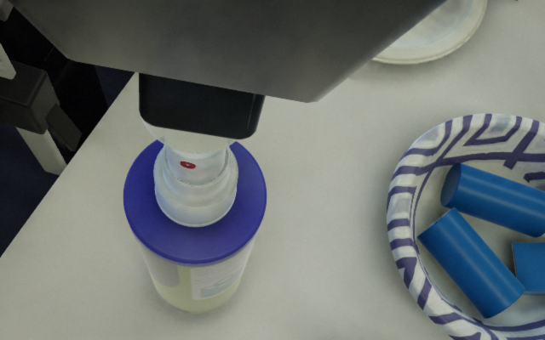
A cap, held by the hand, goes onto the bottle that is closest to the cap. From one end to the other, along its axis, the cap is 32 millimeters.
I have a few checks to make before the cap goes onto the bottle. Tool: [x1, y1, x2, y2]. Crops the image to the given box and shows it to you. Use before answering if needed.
[70, 50, 300, 280]
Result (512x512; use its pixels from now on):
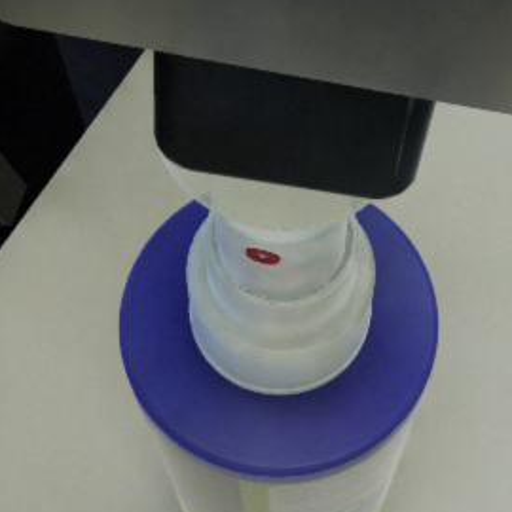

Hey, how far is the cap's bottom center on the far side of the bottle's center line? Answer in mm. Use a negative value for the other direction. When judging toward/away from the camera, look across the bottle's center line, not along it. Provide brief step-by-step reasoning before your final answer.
Bottom at (278, 130), bottle at (280, 178)
Gap along the axis ≈ 24.7 mm
Pushed straight on, it lands at (279, 225)
Its miss has a component of 47.2 px toward the camera
Scale that way ≈ 7.54 px/mm
Offset = 47.2 / 7.54 = 6.3 mm
So: -6.3

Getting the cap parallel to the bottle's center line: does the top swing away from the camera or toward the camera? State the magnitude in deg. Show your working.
If it were straight, the cap would be seen about 27° from end-on
It's seen about 38° from end-on
Its top leans 38 - 27 = 11° away from the camera, so its bottom points toward the camera
So: toward, 11°

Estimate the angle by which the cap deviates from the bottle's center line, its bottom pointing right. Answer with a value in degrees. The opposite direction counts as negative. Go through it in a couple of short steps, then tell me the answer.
Bottom at (278, 130)
10 mm back along its center line: (289, 67)
If it were straight, that would be at (278, 82)
The difference has a component of 11.5 px right
At about 10.61 px/mm, that's 11.5 / 10.61 = 1.1 mm
Its top leans asin(1.1 / 10) = 6° that way, so its bottom points left
So: -6
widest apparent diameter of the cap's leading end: 243 px
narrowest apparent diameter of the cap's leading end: 190 px
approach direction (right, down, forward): [-0.12, 0.36, 0.92]
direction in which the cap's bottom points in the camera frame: [-0.22, 0.51, 0.83]
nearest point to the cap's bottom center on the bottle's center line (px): (280, 77)
